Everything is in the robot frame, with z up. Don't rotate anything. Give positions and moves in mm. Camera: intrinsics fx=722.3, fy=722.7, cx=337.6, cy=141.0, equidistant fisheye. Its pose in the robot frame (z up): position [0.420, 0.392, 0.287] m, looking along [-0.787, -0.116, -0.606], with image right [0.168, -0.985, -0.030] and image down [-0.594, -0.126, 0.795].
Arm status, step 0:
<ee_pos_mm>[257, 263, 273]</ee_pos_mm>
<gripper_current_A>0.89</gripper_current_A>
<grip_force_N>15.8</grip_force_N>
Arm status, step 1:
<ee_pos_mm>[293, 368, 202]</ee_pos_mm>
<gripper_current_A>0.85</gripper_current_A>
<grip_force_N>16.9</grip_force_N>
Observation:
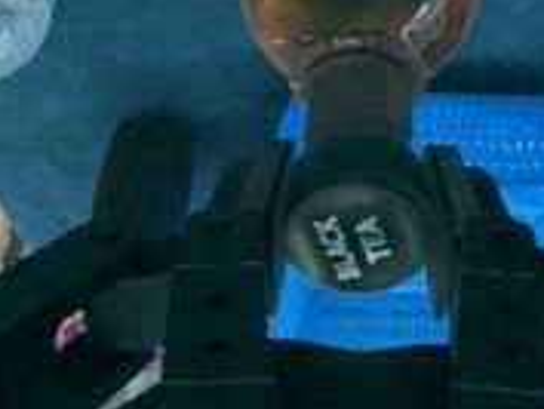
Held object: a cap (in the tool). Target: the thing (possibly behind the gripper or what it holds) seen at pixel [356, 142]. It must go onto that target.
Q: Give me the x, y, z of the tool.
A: [293, 368, 202]
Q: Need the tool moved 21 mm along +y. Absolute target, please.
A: [293, 389, 202]
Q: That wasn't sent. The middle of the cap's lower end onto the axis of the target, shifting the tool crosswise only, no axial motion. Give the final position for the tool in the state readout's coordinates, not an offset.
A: [293, 369, 202]
